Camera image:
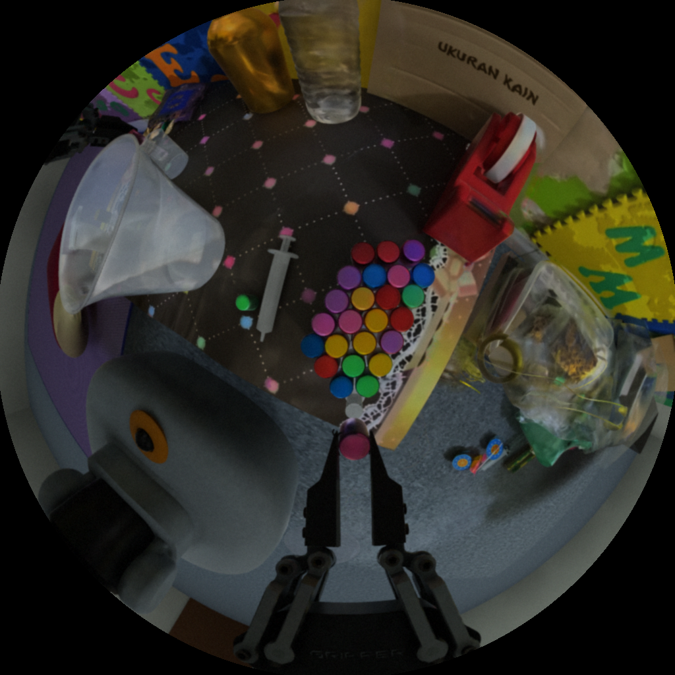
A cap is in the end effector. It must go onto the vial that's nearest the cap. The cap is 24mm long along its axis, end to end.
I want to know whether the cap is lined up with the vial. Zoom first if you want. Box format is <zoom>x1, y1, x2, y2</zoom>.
<zoom>290, 370, 390, 470</zoom>
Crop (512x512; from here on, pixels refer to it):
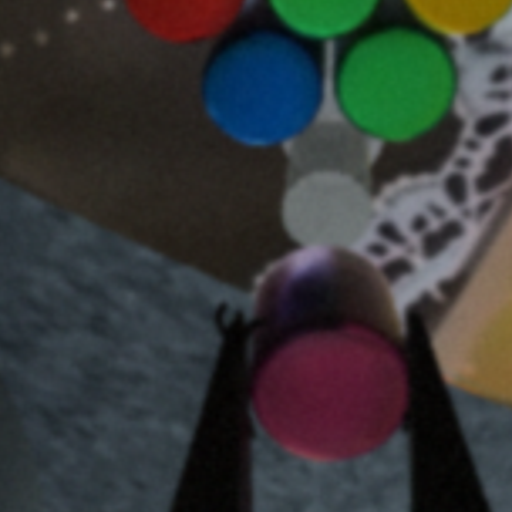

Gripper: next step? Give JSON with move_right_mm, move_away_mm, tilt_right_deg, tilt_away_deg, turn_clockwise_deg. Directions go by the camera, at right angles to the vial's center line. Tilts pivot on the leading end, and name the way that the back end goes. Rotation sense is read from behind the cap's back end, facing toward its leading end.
{"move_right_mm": -0.1, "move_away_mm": -1.7, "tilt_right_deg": -3, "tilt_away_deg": 6, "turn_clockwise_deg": 0}

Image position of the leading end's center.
[324, 310]

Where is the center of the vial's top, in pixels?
[327, 212]

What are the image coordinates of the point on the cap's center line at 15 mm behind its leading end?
[328, 361]

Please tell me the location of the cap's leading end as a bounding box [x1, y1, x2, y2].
[254, 245, 393, 371]

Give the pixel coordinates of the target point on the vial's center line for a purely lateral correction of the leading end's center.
[324, 297]

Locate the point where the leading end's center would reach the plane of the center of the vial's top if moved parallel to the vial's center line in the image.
[327, 223]
